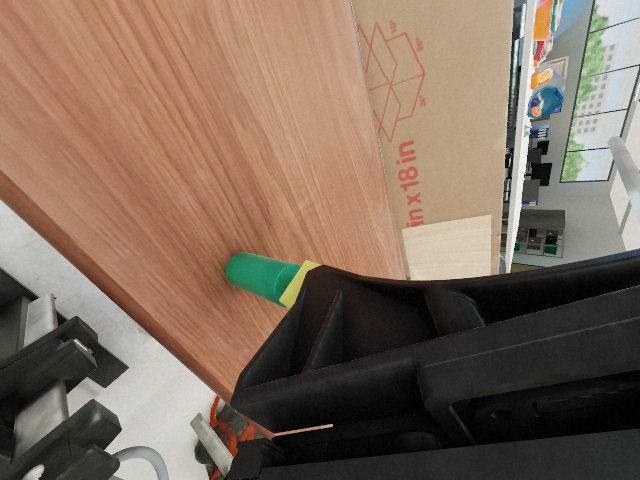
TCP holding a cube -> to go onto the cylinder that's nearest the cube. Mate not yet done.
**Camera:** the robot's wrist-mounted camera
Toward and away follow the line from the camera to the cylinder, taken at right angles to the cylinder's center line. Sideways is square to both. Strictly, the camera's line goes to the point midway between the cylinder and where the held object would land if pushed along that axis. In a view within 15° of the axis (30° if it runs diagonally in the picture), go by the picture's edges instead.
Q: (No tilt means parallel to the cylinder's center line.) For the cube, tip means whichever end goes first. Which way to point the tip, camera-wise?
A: Toward the camera.

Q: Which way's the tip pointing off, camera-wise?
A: Away from the camera.

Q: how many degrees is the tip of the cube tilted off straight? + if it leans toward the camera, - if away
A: -14.6°

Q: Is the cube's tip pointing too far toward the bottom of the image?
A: No

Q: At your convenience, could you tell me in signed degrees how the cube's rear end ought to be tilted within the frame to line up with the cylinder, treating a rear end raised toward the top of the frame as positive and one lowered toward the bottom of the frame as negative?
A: +5.8°

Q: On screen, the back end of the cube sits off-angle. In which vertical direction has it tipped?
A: Down

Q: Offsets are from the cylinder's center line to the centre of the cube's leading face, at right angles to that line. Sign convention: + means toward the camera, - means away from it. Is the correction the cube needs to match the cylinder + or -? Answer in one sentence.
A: The correction is +.

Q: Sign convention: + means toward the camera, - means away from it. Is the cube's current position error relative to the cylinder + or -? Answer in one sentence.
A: The error is -.

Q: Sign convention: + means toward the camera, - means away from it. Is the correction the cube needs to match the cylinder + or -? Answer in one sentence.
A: The correction is +.
